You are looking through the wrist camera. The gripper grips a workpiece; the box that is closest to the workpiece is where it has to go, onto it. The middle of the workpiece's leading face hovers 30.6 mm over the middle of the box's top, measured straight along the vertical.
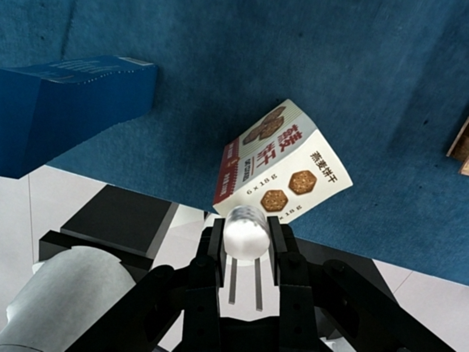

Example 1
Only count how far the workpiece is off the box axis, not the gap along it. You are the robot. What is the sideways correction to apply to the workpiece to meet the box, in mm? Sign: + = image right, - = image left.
+15.1 mm
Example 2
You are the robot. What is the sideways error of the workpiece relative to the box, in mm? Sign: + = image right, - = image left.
-15.1 mm
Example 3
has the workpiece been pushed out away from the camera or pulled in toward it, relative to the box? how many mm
pulled in toward the camera, 8.9 mm
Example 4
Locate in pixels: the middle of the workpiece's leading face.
(246, 221)
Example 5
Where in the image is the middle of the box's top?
(267, 206)
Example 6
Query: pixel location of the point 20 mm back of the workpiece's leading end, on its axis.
(245, 241)
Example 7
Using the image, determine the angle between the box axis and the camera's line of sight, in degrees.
32°
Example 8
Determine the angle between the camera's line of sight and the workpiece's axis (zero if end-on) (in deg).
35°
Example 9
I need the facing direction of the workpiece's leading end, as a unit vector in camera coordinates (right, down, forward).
[0.06, -0.43, 0.90]
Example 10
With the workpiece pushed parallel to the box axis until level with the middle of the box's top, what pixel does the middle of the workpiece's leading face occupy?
(246, 197)
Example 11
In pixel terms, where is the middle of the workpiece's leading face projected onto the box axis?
(270, 231)
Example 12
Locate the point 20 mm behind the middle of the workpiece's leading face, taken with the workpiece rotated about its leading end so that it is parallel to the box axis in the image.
(245, 241)
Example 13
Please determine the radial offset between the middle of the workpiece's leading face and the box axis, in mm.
17.5 mm
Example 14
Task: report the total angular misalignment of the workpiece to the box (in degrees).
1°
